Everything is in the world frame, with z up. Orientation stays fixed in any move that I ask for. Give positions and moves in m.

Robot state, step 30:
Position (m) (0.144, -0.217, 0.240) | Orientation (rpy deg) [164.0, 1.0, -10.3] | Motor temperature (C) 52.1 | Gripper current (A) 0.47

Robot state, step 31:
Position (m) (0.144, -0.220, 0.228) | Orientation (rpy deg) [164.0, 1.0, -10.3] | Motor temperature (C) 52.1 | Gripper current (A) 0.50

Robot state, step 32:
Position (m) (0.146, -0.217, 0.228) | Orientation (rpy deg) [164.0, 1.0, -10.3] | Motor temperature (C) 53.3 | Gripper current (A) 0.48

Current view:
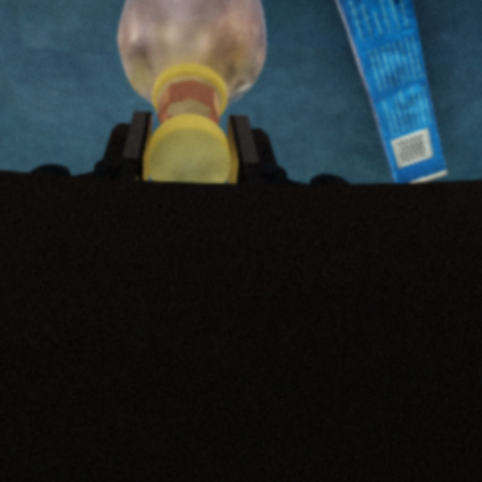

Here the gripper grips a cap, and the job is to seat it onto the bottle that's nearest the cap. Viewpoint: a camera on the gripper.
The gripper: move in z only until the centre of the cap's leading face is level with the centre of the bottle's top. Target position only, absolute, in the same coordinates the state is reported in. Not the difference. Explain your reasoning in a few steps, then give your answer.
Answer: Now at (0.146, -0.217, 0.228)
Move by (0.000, 0.000, -0.011)
x: 0.146 + 0.000 = 0.146
y: -0.217 + 0.000 = -0.217
z: 0.228 - 0.011 = 0.217
So: (0.146, -0.217, 0.217)
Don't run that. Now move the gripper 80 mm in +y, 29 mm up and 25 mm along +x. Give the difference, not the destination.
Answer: (0.025, 0.080, 0.029)
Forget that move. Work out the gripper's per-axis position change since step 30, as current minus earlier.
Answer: (0.002, 0.000, -0.012)
